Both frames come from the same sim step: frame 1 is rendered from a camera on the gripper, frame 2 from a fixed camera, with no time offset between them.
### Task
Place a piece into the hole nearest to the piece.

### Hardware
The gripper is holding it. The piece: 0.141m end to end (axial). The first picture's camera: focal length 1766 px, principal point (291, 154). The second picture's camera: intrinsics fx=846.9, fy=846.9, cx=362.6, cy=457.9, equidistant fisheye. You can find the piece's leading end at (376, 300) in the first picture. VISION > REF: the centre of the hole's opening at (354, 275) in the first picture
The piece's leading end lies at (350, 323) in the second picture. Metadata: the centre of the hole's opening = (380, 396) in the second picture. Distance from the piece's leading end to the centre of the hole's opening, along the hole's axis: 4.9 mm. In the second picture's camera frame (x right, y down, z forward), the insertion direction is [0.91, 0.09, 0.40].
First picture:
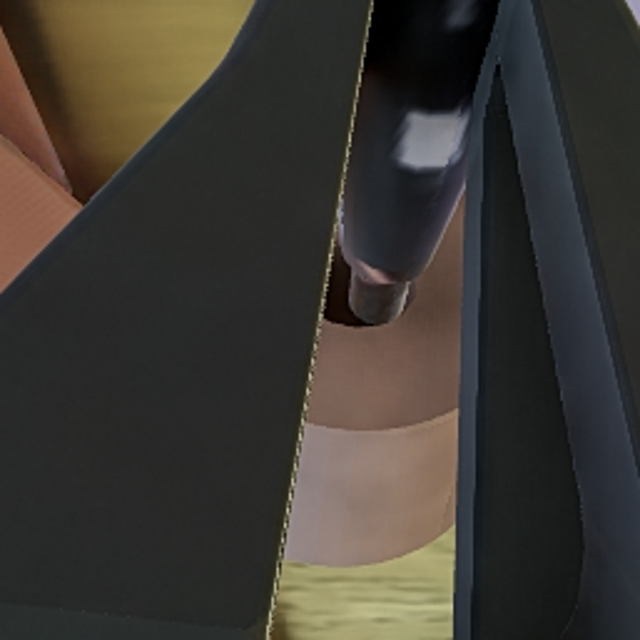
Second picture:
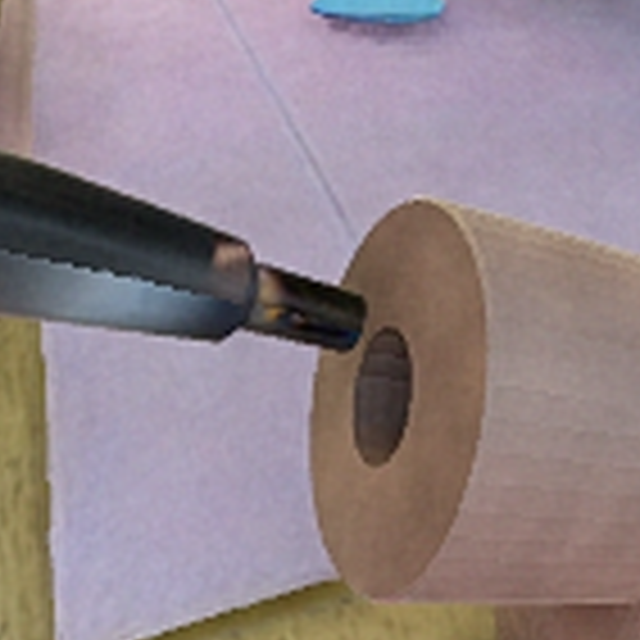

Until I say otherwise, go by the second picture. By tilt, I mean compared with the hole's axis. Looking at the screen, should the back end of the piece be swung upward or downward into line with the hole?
downward
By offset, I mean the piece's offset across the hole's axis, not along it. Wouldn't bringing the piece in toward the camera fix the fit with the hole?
No
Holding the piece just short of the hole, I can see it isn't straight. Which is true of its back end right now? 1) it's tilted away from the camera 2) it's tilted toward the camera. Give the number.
2
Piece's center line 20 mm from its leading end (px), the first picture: (395, 201)
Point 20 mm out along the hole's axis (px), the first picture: (372, 154)
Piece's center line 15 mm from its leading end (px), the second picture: (190, 277)
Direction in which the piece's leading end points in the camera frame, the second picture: [0.85, 0.18, 0.49]
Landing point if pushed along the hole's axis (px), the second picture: (401, 331)
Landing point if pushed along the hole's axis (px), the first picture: (371, 327)
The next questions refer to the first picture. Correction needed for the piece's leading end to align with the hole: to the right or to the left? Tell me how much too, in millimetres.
3 mm left
